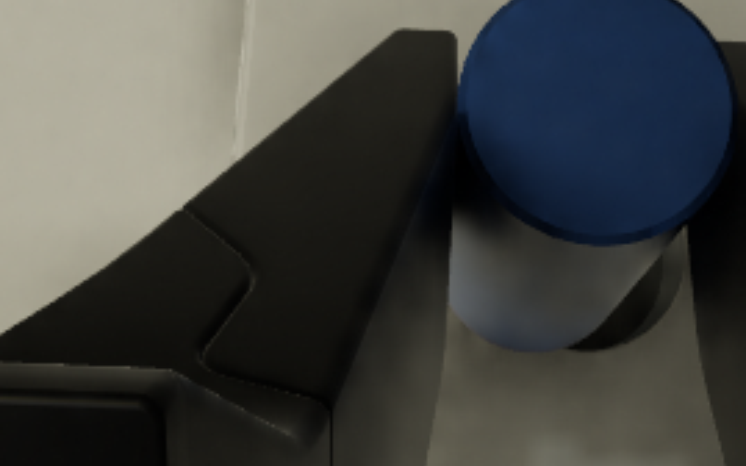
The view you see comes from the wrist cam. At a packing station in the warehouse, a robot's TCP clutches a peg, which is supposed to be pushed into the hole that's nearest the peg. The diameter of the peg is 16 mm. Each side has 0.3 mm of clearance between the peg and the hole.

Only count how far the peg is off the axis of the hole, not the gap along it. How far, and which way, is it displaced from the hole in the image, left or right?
5 mm left

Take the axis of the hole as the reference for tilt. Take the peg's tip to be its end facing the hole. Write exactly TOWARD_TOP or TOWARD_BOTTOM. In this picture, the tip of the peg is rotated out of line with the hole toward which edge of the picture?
TOWARD_BOTTOM

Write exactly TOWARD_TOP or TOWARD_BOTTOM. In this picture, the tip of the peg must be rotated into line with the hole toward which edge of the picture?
TOWARD_TOP

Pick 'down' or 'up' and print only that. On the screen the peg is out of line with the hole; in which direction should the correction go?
up
